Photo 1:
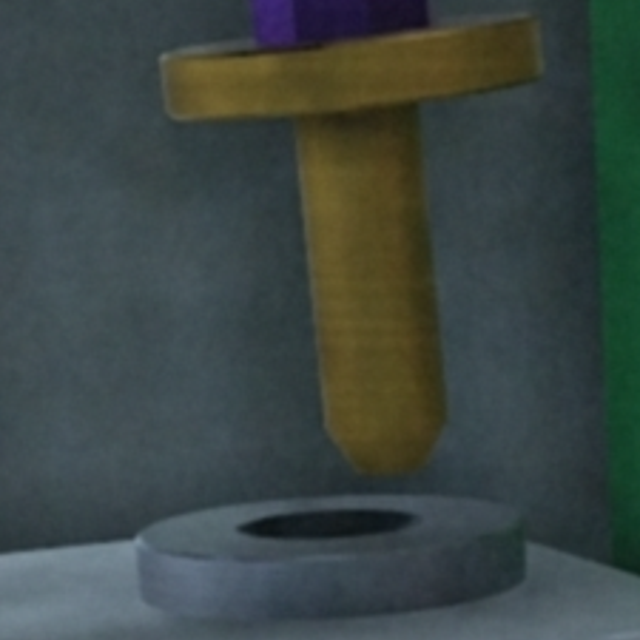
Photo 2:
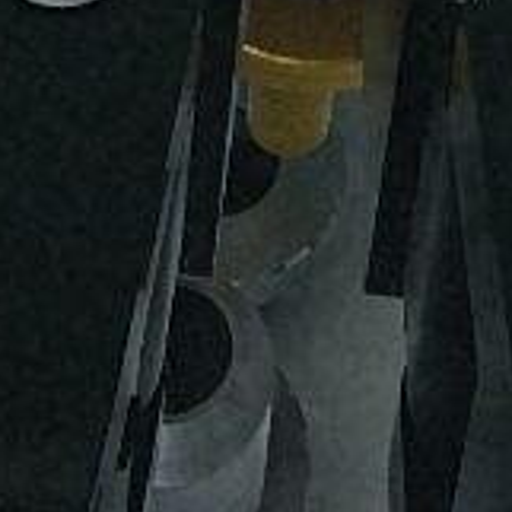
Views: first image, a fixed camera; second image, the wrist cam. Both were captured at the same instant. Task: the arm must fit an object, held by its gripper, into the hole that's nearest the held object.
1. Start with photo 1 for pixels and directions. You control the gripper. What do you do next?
Swing the object's back end 3° to the right and 3° further from the camera, pivoting on its lower end. Shift the object 4.3 mm to the left and 5.0 mm further from the camera. Then guide it straight in.
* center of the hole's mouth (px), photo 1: [329, 524]
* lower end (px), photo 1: [391, 467]
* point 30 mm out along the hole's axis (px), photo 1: [304, 71]
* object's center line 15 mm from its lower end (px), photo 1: [368, 238]
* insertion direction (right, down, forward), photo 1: [0.06, 0.99, 0.13]
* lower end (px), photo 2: [285, 136]
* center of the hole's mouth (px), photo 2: [217, 158]
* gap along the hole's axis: 4.3 mm
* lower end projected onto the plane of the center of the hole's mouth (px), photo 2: [283, 164]
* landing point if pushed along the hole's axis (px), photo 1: [394, 532]

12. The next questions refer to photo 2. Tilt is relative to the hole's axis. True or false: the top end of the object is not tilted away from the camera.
True

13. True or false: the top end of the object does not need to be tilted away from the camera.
False

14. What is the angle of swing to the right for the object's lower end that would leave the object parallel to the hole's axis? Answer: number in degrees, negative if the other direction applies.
1
